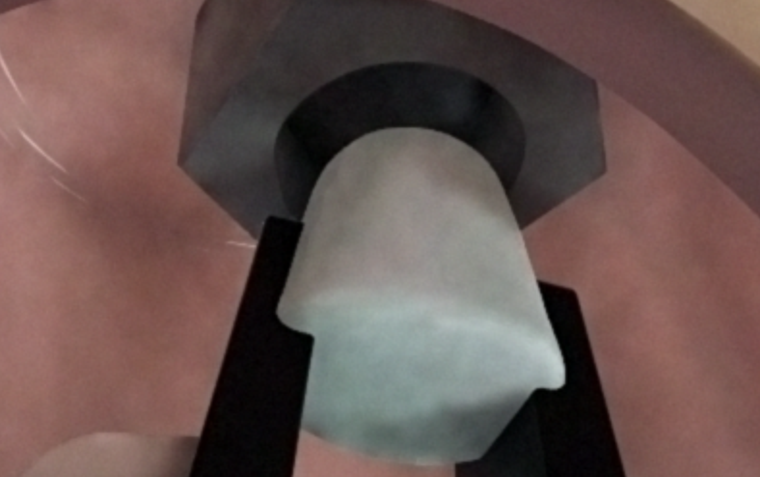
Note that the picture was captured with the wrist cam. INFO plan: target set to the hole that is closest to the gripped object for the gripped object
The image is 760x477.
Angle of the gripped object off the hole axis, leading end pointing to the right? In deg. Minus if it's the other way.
6
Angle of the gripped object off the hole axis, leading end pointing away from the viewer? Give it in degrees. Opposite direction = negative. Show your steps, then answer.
If it were straight, the gripped object would be seen about 53° from end-on
It's seen about 37° from end-on
Its rear end leans 53 - 37 = 16° toward the viewer, so its leading end points away from the viewer
=> 16
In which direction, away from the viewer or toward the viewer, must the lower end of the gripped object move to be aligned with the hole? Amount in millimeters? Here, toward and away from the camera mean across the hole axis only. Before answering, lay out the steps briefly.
Leading end at (408,216), hole at (402,171)
Gap along the axis ≈ 5.4 mm
Pushed straight in, it lands at (403,185)
Its miss has a component of 14.1 px away from the viewer
Scale that way ≈ 4.79 px/mm
Offset = 14.1 / 4.79 = 2.9 mm
=> Toward, 2.9 mm
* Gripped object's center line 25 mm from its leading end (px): (406,365)
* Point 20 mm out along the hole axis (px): (424,299)
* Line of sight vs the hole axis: 48°
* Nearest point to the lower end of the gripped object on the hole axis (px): (407,202)
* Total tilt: 17°
